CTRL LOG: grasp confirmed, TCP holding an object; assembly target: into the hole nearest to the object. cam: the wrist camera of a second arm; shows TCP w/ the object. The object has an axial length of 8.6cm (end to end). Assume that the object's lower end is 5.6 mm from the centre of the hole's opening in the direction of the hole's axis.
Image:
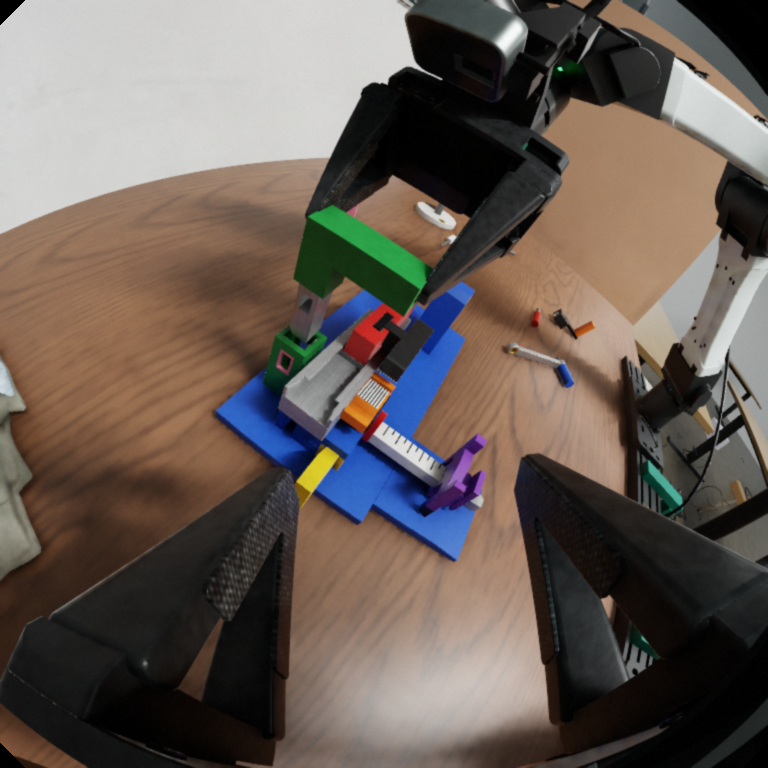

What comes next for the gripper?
Tilt the object's top 3.4° right and 8.9° to the far side, pivoting on its bottom. Move the object 3.1 mm to the far side. Then push it straight in.
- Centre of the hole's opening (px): (302, 336)
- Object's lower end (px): (303, 333)
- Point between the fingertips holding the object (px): (364, 258)
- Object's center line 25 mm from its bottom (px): (310, 306)
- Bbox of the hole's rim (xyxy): [284, 323, 319, 349]
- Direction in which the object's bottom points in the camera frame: [-0.33, 0.49, 0.80]
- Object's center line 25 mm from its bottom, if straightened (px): (314, 303)
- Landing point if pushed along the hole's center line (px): (301, 339)
